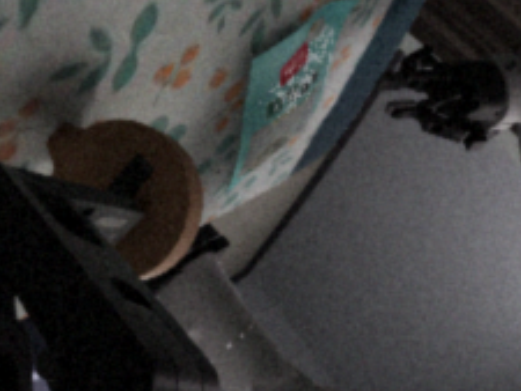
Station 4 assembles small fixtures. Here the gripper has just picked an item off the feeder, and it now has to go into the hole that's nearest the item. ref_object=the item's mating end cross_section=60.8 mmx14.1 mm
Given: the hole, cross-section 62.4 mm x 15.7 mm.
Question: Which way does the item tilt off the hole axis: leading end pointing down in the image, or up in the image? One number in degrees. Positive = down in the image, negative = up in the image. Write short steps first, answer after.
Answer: Leading end at (106, 237)
10 mm back along its center line: (101, 237)
If it were straight, that would be at (99, 237)
The difference has a component of 0.2 px up in the image
At about 1.58 px/mm, that's 0.2 / 1.58 = 0.1 mm
Its rear end leans asin(0.1 / 10) = 1° that way, so its leading end points down in the image
Answer: 1
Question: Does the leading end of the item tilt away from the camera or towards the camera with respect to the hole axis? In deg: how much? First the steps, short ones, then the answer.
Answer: If it were straight, the item would be seen about 30° from end-on
It's seen about 21° from end-on
Its rear end leans 30 - 21 = 9° towards the camera, so its leading end points away from the camera
Answer: 9 degrees away
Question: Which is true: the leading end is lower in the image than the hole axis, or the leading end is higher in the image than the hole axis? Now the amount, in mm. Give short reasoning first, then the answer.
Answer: Leading end at (106, 237), hole at (112, 199)
Gap along the axis ≈ 4.5 mm
Pushed straight in, it lands at (110, 237)
Its miss has a component of 37.9 px down in the image
Scale that way ≈ 1.52 px/mm
Offset = 37.9 / 1.52 = 24.9 mm
Answer: 24.9 mm lower
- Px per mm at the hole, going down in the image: 1.5
